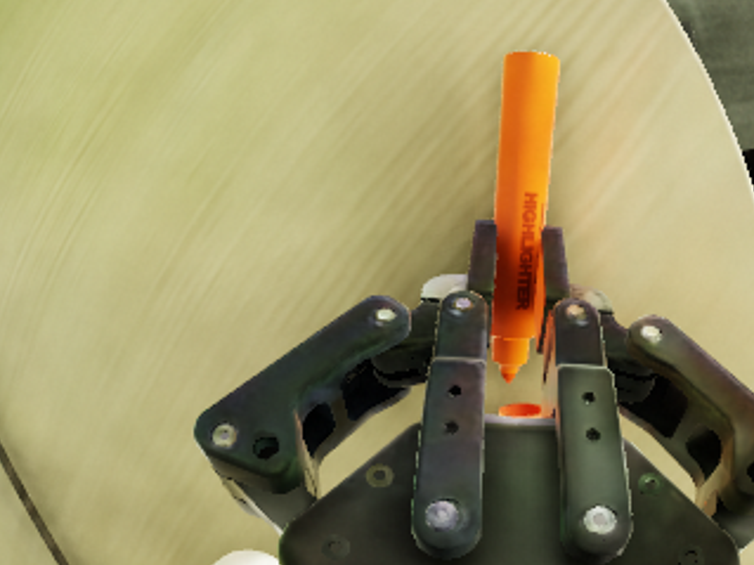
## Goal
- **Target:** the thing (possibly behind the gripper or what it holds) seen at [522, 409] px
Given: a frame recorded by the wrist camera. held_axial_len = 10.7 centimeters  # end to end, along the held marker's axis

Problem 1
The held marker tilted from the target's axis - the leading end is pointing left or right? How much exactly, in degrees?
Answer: left, 5°

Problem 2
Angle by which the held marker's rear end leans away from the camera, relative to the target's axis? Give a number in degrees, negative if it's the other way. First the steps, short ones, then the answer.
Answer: If it were straight, the held marker would be seen about 74° from end-on
It's seen about 69° from end-on
Its rear end leans 74 - 69 = 5° towards the camera, so its leading end points away from the camera
Answer: -5
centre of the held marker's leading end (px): (507, 384)
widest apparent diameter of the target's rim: 36 px
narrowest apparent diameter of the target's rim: 11 px
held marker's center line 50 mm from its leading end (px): (518, 234)
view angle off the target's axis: 71°
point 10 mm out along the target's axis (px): (522, 381)
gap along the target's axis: 9.0 mm
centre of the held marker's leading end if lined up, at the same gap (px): (522, 384)
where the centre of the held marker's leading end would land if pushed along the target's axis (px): (508, 410)
